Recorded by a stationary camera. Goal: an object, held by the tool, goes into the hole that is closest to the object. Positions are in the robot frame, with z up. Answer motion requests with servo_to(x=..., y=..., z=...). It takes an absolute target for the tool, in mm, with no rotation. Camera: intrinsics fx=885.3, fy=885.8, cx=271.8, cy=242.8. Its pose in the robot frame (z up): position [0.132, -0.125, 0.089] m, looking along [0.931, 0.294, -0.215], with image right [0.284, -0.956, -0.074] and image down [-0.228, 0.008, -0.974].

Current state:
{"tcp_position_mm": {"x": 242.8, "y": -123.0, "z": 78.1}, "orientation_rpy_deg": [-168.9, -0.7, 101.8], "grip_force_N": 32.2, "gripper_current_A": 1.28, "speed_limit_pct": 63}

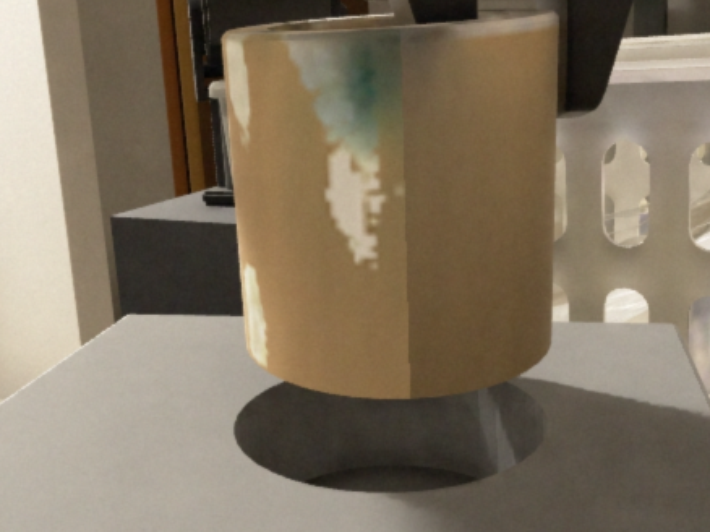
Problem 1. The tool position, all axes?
{"x": 242.8, "y": -123.0, "z": 78.1}
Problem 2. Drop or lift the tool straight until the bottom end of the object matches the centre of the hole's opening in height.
servo_to(x=242.8, y=-123.0, z=66.6)
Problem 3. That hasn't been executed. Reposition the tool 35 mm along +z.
servo_to(x=242.8, y=-123.0, z=113.1)
